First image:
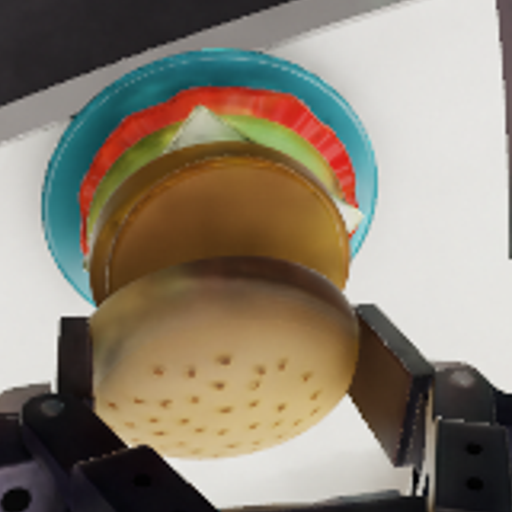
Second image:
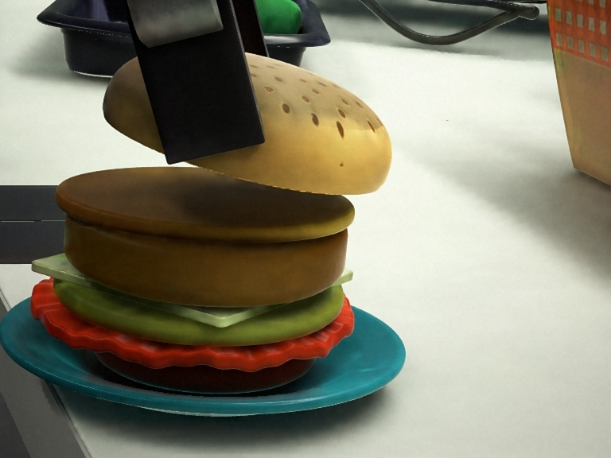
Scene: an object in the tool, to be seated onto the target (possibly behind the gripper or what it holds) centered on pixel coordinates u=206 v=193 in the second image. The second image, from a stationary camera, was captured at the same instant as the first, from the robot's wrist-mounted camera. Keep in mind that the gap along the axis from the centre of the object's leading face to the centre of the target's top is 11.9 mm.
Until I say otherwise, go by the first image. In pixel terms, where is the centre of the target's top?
(225, 289)

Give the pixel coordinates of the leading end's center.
(215, 347)

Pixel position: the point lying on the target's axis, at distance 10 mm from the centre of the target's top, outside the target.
(231, 316)

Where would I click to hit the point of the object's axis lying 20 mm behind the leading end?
(226, 419)

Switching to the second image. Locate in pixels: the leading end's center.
(243, 150)

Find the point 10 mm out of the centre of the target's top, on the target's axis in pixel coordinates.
(209, 152)

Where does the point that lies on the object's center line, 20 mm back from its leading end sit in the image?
(264, 68)

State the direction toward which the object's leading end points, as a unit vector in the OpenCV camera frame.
[-0.26, 0.94, 0.23]

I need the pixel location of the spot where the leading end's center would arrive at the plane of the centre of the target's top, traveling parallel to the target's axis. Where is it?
(239, 199)

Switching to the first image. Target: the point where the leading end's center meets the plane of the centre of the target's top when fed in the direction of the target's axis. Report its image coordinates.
(209, 314)

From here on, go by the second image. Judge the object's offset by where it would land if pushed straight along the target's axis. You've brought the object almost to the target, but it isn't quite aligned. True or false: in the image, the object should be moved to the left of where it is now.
True

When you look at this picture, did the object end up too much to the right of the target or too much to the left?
right

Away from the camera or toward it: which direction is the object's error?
Toward the camera.

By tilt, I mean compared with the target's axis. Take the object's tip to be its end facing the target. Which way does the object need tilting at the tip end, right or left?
Right
